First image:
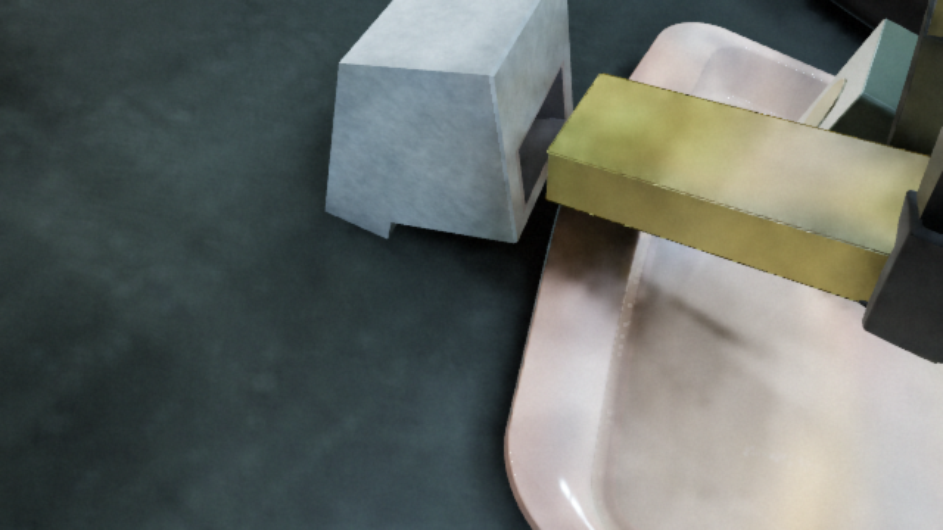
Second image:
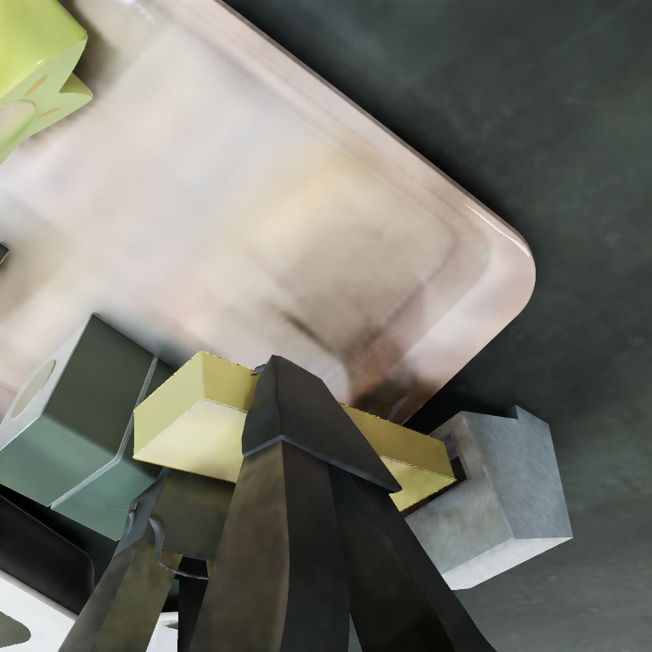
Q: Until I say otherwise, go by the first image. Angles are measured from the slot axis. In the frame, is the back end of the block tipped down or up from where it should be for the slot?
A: down

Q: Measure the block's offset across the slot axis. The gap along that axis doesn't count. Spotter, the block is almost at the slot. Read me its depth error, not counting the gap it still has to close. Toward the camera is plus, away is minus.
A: +2.2 mm

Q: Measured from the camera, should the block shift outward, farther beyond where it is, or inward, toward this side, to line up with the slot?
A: Outward

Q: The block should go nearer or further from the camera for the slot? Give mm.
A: Further, 2.2 mm.
